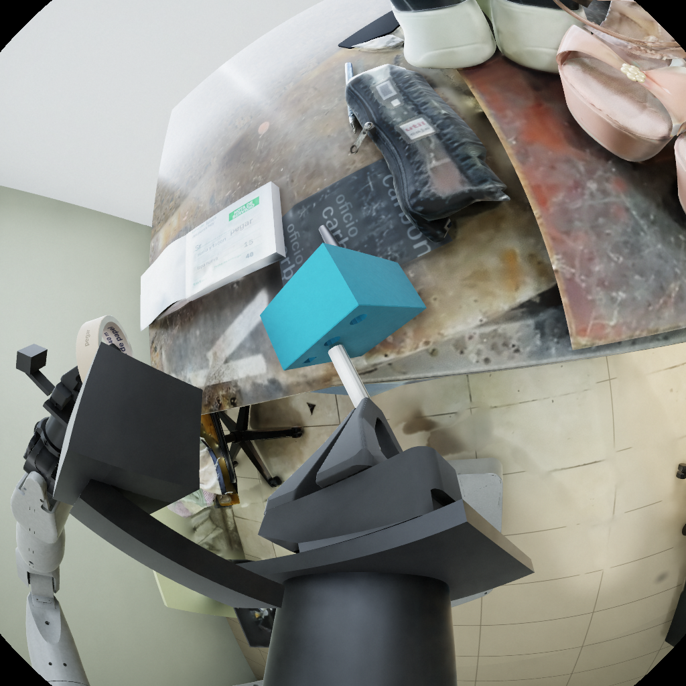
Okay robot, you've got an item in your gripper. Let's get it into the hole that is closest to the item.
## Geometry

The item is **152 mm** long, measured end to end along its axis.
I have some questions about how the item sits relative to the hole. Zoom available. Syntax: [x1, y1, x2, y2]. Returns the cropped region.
[280, 310, 380, 410]
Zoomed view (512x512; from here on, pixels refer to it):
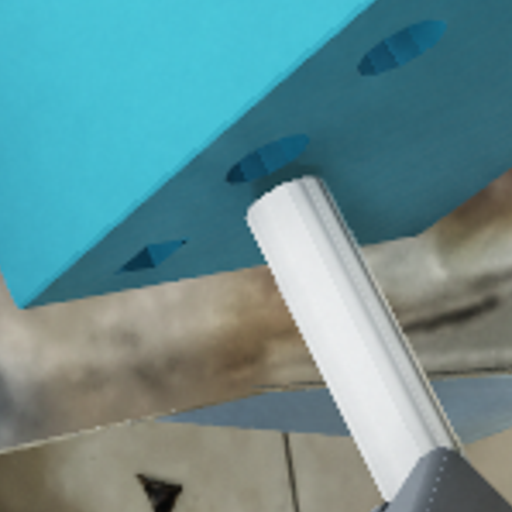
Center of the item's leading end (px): [286, 201]
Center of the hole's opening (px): [267, 159]
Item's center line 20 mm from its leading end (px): [361, 350]
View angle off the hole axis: 73°
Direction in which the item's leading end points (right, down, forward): [-0.43, -0.82, 0.38]
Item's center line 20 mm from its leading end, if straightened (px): [364, 353]
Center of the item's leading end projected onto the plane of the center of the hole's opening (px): [267, 164]

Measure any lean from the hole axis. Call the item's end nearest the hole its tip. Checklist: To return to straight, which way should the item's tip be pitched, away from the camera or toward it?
The tip should be pitched 6° toward the camera.

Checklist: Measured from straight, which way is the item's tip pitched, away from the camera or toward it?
The tip is pitched 6° away from the camera.

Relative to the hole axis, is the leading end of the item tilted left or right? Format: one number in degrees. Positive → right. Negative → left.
0
